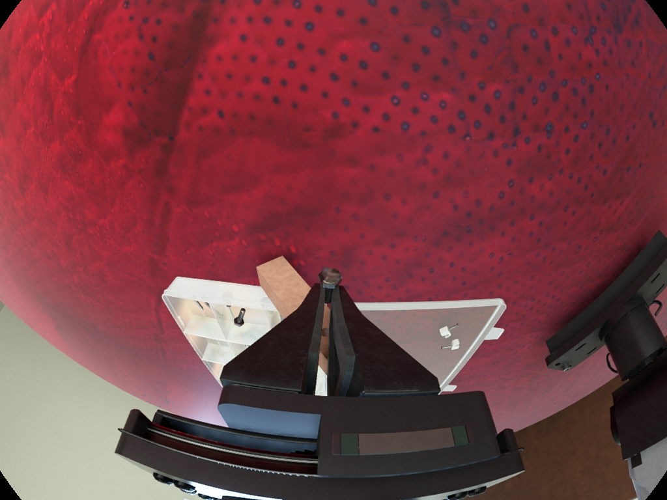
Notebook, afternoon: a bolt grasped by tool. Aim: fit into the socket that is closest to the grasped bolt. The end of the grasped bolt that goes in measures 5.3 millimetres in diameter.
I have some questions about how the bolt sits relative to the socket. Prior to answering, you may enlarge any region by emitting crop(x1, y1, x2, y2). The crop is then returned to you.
crop(260, 250, 380, 370)
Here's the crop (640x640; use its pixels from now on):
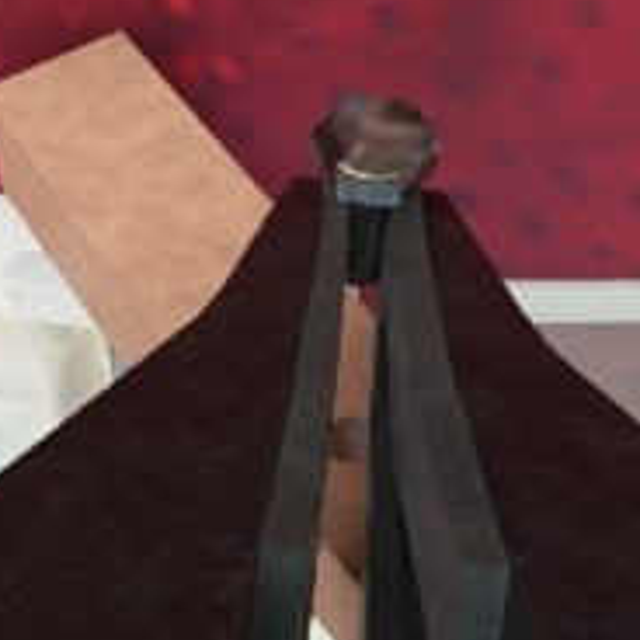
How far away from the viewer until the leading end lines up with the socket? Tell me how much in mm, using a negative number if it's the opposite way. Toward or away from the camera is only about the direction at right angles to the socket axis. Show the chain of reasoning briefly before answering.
Leading end at (358, 270), socket at (352, 440)
Gap along the axis ≈ 26.1 mm
Pushed straight in, it lands at (357, 422)
Its miss has a component of 17.9 px away from the viewer
Scale that way ≈ 7.55 px/mm
Offset = 17.9 / 7.55 = 2.4 mm
=> -2.4
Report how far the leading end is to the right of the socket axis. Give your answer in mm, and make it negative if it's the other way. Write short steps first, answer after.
Leading end at (358, 270), socket at (352, 440)
Gap along the axis ≈ 26.1 mm
Pushed straight in, it lands at (357, 422)
Its miss has a component of 5.3 px to the right
Scale that way ≈ 9.2 px/mm
Offset = 5.3 / 9.2 = 0.6 mm
=> 0.6
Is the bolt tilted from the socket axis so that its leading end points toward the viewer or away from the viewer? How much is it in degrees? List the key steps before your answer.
If it were straight, the bolt would be seen about 40° from end-on
It's seen about 35° from end-on
Its tail end leans 40 - 35 = 5° toward the viewer, so its leading end points away from the viewer
=> away, 5°
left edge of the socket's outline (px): (323, 439)
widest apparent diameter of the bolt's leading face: 55 px
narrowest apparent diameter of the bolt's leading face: 44 px
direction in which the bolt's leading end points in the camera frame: [-0.09, 0.70, 0.70]
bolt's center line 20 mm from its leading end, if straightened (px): (360, 121)
